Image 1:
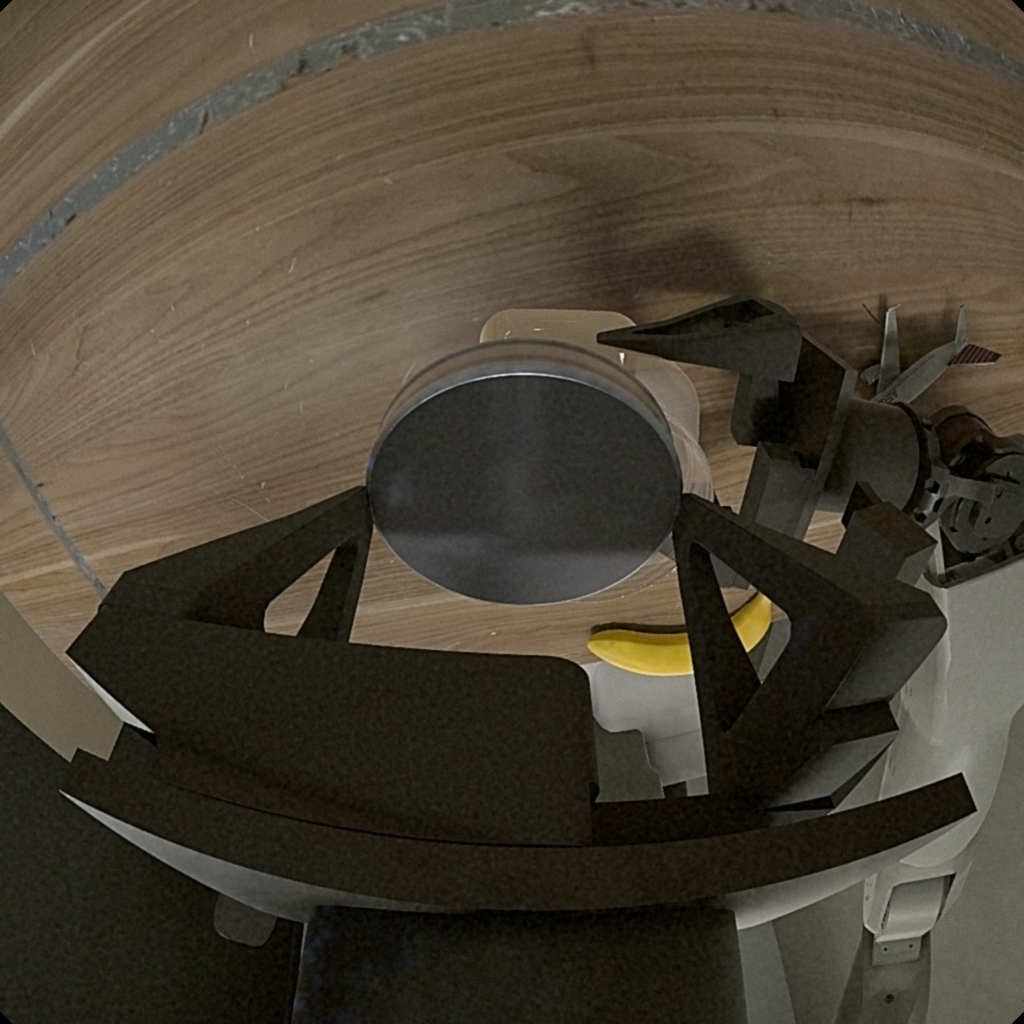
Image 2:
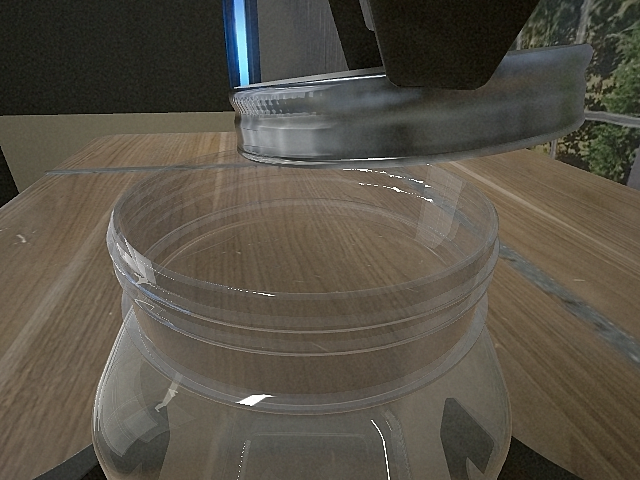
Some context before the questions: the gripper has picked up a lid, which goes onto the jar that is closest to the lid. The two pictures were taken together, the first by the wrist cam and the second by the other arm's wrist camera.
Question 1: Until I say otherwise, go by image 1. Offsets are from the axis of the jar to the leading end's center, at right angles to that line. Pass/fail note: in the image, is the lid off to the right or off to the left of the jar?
Off to the left
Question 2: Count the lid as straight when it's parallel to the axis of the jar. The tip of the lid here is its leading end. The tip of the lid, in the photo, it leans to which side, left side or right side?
right
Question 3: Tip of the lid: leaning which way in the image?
Right
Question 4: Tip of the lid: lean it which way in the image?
Left
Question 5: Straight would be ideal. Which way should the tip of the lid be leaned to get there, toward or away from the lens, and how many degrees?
Away from the lens, 7°
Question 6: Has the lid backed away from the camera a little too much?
No
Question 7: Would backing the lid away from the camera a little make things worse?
No
